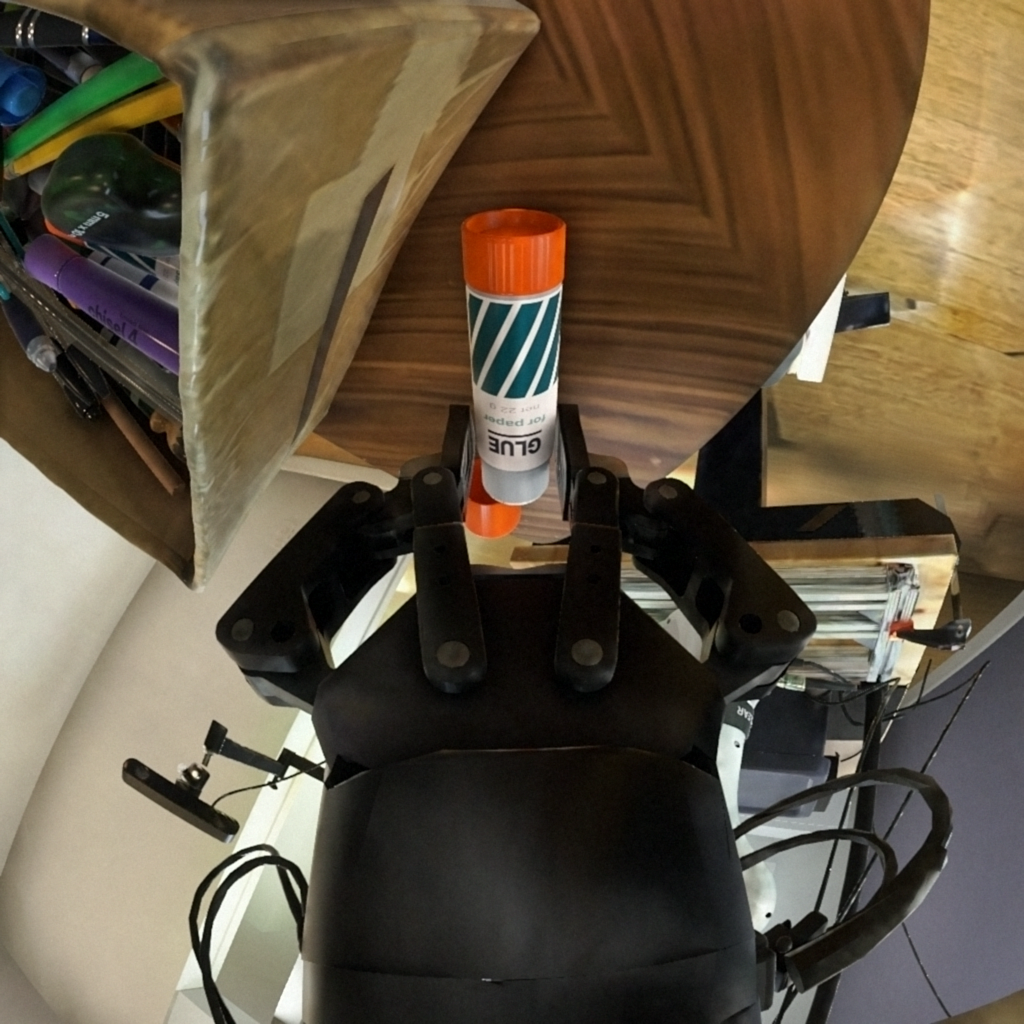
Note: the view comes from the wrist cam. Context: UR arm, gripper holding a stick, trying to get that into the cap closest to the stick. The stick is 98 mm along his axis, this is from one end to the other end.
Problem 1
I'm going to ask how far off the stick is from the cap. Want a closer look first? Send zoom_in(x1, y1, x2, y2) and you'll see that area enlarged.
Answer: zoom_in(260, 250, 680, 670)
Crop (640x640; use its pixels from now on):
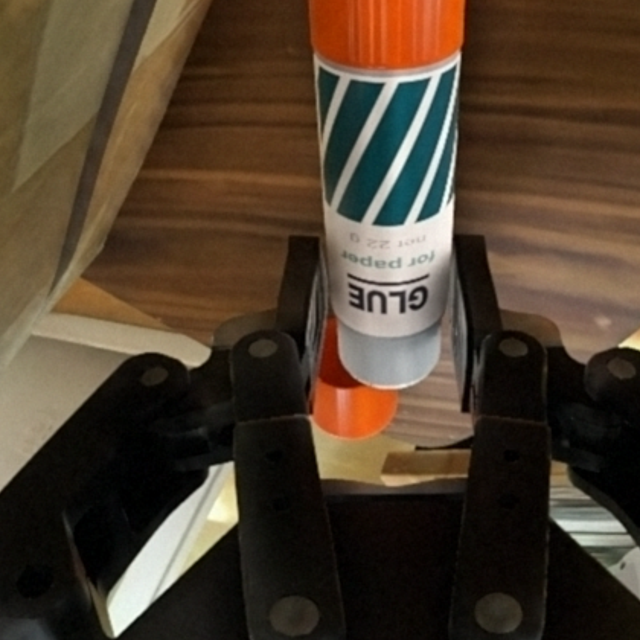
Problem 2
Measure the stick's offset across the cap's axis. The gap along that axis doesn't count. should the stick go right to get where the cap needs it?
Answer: no
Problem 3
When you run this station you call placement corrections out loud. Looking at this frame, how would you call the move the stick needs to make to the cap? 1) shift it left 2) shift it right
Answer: 1
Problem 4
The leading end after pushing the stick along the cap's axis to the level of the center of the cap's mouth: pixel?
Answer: [389, 399]
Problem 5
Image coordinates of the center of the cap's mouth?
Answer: [349, 349]
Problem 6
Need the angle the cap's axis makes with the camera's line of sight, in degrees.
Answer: 40 degrees
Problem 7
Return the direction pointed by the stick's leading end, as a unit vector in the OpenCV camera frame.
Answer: [0.01, 0.67, 0.75]
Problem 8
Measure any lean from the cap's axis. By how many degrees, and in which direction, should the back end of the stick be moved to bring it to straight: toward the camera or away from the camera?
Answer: 5°, toward the camera
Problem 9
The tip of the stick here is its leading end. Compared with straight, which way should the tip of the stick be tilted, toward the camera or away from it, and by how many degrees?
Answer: Away from the camera, 5°
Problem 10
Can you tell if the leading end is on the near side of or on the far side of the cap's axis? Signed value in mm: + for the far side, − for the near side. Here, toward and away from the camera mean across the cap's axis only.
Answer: -17.2
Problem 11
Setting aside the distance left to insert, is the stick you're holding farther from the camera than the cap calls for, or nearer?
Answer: Nearer
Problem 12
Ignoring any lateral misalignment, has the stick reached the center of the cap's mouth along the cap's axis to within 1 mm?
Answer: no
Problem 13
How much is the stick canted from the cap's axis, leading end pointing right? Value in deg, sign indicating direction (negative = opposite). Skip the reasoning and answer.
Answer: +1
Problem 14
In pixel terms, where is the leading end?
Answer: [389, 357]
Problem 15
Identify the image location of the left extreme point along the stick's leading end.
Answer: [343, 359]
